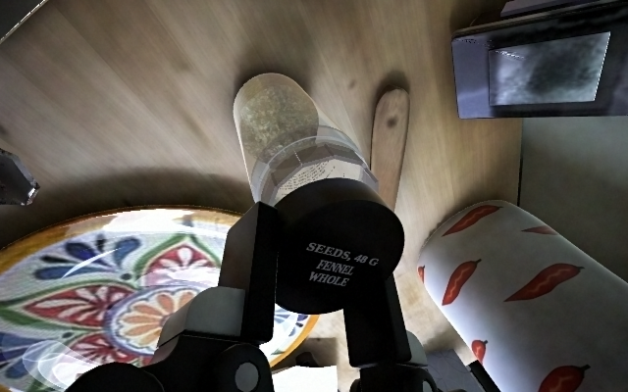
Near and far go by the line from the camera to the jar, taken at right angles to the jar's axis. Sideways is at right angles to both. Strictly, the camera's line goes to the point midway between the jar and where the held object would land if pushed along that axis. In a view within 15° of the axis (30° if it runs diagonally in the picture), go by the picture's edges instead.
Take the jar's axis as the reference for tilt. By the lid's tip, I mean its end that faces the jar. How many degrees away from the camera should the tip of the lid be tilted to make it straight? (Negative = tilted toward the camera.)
-4°
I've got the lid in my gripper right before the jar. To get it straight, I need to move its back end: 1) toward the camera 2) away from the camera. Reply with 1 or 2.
2
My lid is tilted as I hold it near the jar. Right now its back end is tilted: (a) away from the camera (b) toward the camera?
b
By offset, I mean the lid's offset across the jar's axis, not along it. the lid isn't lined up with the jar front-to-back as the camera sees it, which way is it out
back, away from the camera
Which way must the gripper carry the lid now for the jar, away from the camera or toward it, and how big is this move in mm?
Toward the camera, 7.5 mm.
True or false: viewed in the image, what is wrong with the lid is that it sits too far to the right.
False
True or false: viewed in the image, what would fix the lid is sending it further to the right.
True
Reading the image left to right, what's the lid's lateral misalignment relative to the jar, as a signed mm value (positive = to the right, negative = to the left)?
-4.7 mm
